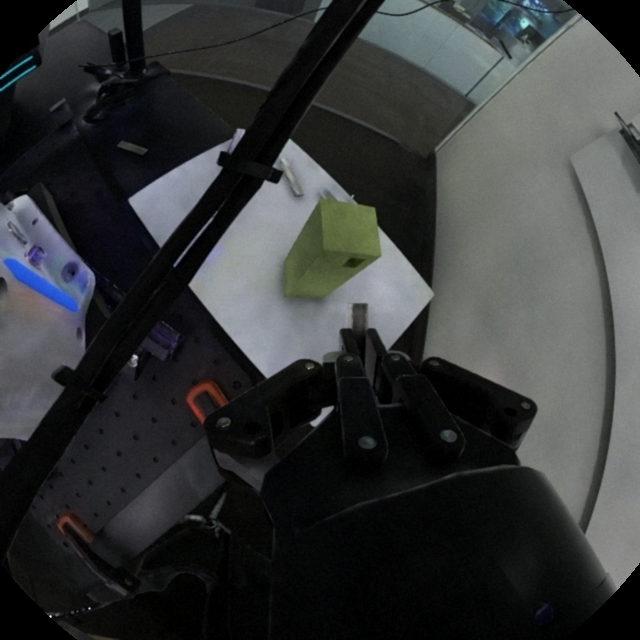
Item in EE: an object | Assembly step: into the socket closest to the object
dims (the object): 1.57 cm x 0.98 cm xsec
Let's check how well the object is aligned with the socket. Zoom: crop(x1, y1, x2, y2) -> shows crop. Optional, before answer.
crop(270, 230, 400, 360)
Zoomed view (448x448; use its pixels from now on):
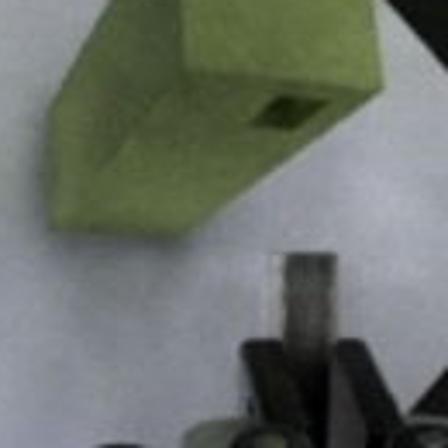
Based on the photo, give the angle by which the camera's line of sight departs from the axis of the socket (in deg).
69°
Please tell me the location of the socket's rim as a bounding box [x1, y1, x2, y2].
[243, 94, 332, 131]
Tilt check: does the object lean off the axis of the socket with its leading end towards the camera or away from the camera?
Towards
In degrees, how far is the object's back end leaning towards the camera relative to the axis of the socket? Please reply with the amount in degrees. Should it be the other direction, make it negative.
-10
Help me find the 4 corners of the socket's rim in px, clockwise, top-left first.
(243, 126), (279, 94), (332, 100), (293, 131)
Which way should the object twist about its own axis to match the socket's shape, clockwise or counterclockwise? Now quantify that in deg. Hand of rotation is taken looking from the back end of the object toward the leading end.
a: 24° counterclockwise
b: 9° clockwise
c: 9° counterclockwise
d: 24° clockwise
b
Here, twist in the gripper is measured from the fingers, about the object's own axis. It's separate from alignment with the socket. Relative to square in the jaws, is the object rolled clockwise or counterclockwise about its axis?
Clockwise
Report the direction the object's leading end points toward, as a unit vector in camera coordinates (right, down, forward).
[0.01, -1.00, -0.02]
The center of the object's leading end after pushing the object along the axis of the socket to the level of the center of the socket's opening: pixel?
(287, 114)
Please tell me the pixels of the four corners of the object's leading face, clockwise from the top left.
(261, 253), (285, 249), (339, 251), (311, 253)
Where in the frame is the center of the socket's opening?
(287, 114)
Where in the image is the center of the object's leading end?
(298, 252)
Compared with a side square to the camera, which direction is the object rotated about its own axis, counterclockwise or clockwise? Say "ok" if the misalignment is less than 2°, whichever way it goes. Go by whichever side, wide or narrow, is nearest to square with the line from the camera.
Clockwise
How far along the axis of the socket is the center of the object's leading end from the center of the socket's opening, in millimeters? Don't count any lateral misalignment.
26.5 mm
